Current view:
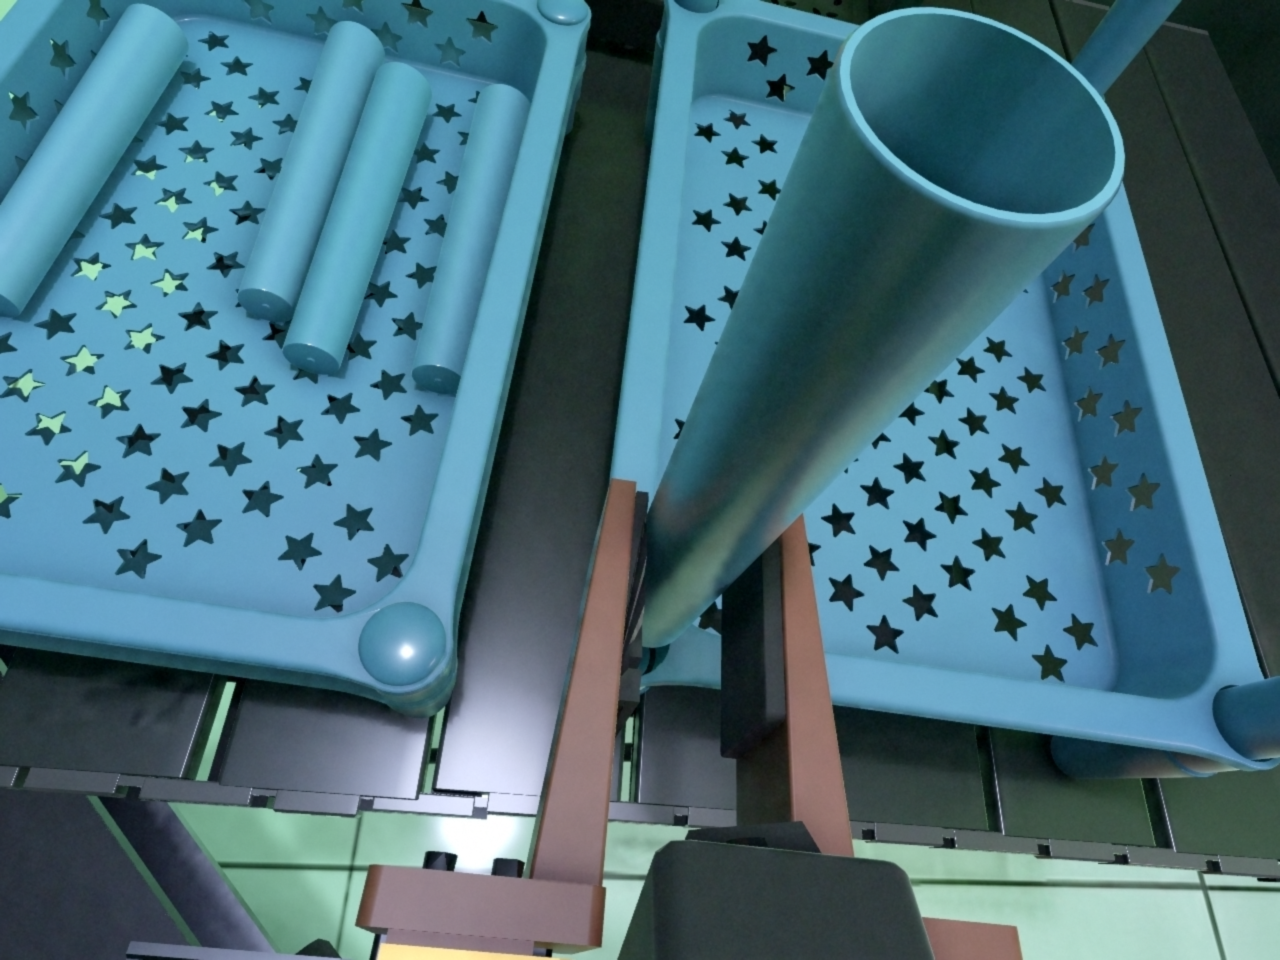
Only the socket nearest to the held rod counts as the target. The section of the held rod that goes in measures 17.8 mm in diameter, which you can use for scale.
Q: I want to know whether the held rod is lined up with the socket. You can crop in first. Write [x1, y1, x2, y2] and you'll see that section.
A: [500, 430, 780, 710]
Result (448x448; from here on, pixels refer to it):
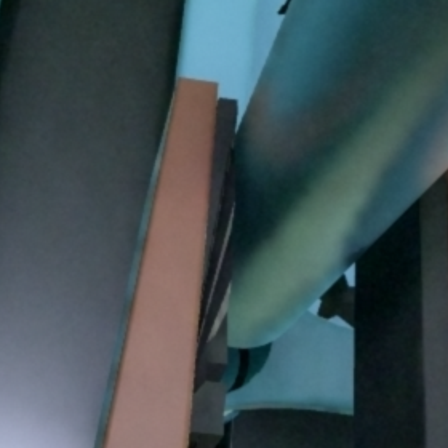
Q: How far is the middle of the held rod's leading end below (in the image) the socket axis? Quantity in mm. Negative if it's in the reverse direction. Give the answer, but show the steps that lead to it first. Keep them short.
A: Lower end at (239, 288), socket at (208, 328)
Gap along the axis ≈ 13.1 mm
Pushed straight in, it lands at (223, 312)
Its miss has a component of 16.3 px up in the image
Scale that way ≈ 6.59 px/mm
Offset = 16.3 / 6.59 = 2.5 mm
Answer: -2.5
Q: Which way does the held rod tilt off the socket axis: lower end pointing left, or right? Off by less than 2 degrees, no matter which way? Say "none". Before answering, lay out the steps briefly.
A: Lower end at (239, 288)
50 mm back along its center line: (325, 157)
If it were straight, that would be at (328, 150)
The difference has a component of 2.9 px left
At about 9.37 px/mm, that's 2.9 / 9.37 = 0.3 mm
Its upper end leans asin(0.3 / 50) = 0° that way
Answer: none
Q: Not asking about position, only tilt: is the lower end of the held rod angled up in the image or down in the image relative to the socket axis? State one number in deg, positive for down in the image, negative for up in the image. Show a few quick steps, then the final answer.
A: Lower end at (239, 288)
50 mm back along its center line: (325, 157)
If it were straight, that would be at (328, 150)
The difference has a component of 7.4 px down in the image
At about 8.9 px/mm, that's 7.4 / 8.9 = 0.8 mm
Its upper end leans asin(0.8 / 50) = 1° that way, so its lower end points up in the image
Answer: -1
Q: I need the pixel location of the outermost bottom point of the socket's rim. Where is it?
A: (208, 394)
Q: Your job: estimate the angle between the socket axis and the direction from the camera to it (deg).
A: 17 degrees
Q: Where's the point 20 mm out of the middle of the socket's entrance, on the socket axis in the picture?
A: (232, 290)
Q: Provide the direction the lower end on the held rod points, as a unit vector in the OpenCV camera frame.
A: [-0.17, 0.42, 0.89]
